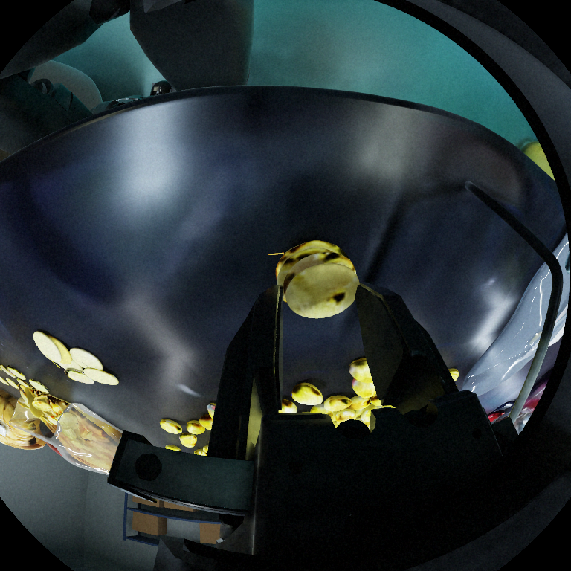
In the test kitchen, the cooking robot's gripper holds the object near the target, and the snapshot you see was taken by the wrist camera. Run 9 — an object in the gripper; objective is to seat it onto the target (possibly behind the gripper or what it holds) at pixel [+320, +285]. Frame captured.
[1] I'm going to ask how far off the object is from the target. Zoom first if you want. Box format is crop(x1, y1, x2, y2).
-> crop(250, 210, 410, 370)
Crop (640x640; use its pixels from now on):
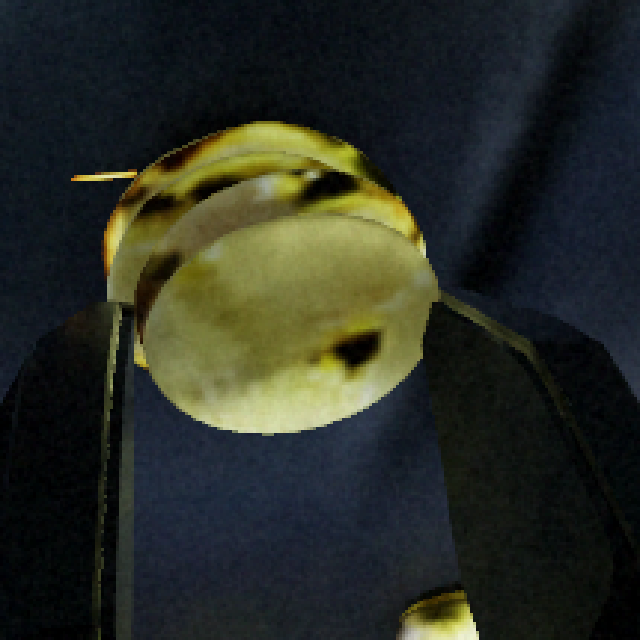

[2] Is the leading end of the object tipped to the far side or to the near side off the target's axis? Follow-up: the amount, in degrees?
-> Near side, 3.9 degrees

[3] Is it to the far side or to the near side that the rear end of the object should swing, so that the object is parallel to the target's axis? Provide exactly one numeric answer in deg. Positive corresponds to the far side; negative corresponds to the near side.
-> -3.9

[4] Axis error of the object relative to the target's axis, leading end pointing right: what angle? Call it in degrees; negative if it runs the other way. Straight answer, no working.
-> 1.4
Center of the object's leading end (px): (290, 320)
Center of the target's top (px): (283, 301)
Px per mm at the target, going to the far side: 6.6
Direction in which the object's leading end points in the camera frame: [-0.10, -0.70, 0.71]
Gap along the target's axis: 2.8 mm
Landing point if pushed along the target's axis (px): (285, 304)
